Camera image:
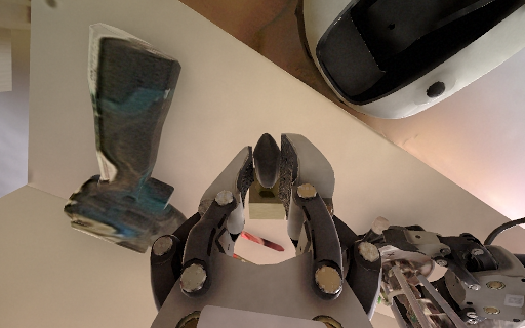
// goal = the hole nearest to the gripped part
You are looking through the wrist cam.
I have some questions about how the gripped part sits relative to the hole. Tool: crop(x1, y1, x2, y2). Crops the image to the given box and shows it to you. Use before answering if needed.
crop(220, 120, 330, 230)
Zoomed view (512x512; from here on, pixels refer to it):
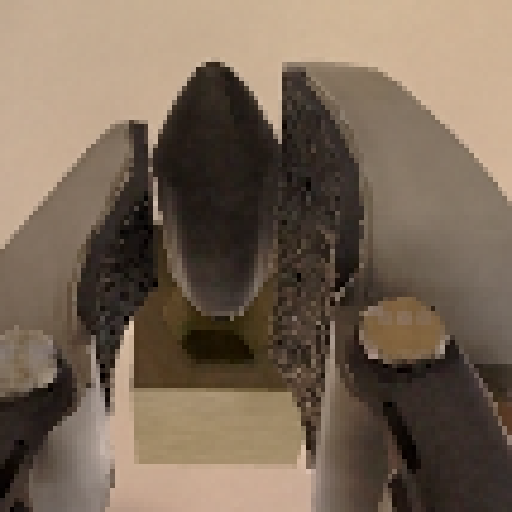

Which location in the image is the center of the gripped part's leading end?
(222, 309)

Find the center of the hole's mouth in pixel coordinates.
(221, 312)

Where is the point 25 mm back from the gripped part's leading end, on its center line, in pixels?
(219, 221)

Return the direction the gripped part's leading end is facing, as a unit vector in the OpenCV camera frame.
[0.04, 0.65, 0.76]

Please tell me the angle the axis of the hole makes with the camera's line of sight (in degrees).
25

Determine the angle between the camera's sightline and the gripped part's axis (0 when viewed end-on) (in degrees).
34

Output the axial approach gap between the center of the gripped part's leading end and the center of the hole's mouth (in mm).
2.7

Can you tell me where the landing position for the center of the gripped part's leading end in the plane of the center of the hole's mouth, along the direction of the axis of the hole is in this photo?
(221, 315)

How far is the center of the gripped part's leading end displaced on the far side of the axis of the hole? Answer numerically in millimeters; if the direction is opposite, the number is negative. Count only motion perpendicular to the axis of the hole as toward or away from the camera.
-0.5

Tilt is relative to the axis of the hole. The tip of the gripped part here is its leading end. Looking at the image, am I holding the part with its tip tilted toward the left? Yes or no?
No

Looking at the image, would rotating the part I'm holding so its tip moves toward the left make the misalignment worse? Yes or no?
No

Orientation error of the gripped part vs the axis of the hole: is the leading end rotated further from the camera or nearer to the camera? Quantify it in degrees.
8° nearer

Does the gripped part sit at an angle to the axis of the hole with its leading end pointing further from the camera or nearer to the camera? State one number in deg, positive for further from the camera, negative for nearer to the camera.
-8

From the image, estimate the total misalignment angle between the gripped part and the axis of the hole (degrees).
10
